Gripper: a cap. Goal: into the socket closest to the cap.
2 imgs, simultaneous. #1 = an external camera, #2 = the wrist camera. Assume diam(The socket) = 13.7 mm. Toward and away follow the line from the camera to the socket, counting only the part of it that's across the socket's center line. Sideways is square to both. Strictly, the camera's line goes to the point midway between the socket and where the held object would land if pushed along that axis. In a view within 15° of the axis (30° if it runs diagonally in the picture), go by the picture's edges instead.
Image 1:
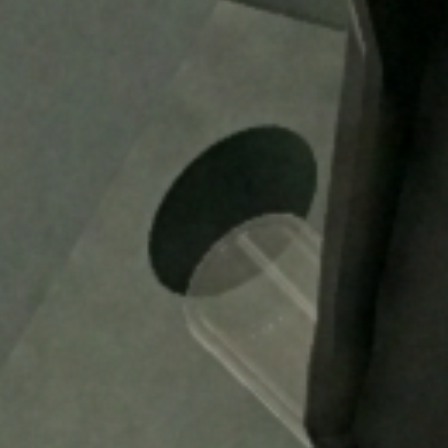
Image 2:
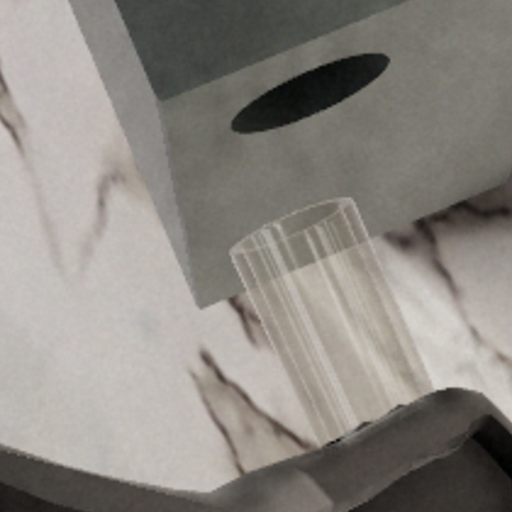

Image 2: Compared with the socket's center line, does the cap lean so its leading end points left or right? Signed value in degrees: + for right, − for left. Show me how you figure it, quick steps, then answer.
Leading end at x=290, y=225
10 mm back along its center line: x=343, y=343
If it were straight, that would be at x=342, y=343
The difference has a component of 0.5 px right
At about 13.02 px/mm, that's 0.5 / 13.02 = 0.0 mm
Its rear end leans asin(0.0 / 10) = 0° that way
So: 0

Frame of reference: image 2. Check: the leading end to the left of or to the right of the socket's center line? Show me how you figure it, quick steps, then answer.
Leading end at x=290, y=225, socket at x=310, y=93
Gap along the axis ≈ 9.1 mm
Pushed straight in, it lands at x=245, y=122
Its miss has a component of 70.7 px left
Scale that way ≈ 12.62 px/mm
Offset = 70.7 / 12.62 = 5.6 mm
So: left
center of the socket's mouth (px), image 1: x=233, y=212
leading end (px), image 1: x=249, y=277
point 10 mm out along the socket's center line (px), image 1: x=317, y=292
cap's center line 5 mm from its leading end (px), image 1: x=291, y=320
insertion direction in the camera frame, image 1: [-0.53, -0.53, 0.66]
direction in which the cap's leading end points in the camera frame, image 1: [-0.52, -0.55, 0.65]
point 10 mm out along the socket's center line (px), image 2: x=361, y=207
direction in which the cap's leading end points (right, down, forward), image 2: [-0.39, -0.88, 0.27]
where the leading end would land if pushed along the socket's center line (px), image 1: x=173, y=204
